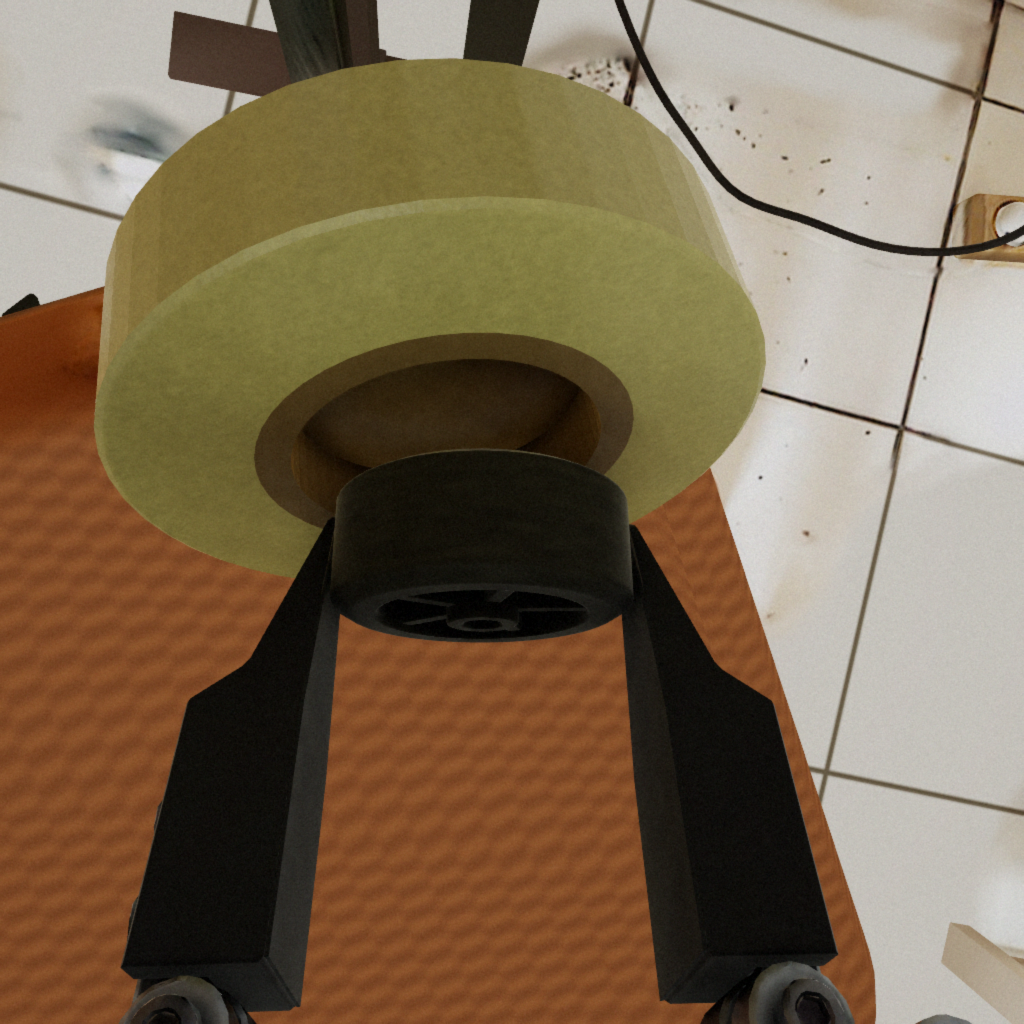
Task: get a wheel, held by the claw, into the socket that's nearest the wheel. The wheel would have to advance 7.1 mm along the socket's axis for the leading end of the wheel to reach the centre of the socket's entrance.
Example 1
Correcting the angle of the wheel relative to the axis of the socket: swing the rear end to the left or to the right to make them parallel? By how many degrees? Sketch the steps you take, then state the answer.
Leading end at (482, 494)
10 mm back along its center line: (482, 561)
If it were straight, that would be at (494, 557)
The difference has a component of 11.8 px to the left
At about 7.21 px/mm, that's 11.8 / 7.21 = 1.6 mm
Its rear end leans asin(1.6 / 10) = 9° that way, so its leading end points to the right
=> 9° right

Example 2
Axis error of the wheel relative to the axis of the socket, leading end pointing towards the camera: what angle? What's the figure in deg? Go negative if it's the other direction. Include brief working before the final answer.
If it were straight, the wheel would be seen about 62° from end-on
It's seen about 69° from end-on
Its rear end leans 69 - 62 = 7° further from the camera, so its leading end points nearer to the camera
=> +7
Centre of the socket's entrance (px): (450, 457)
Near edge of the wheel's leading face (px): (472, 437)
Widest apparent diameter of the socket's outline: 312 px
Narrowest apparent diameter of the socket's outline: 165 px
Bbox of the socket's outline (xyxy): [290, 358, 600, 528]
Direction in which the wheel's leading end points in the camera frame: [-0.01, -0.94, 0.35]
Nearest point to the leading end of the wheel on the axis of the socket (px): (456, 499)
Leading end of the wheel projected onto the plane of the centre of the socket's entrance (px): (475, 452)
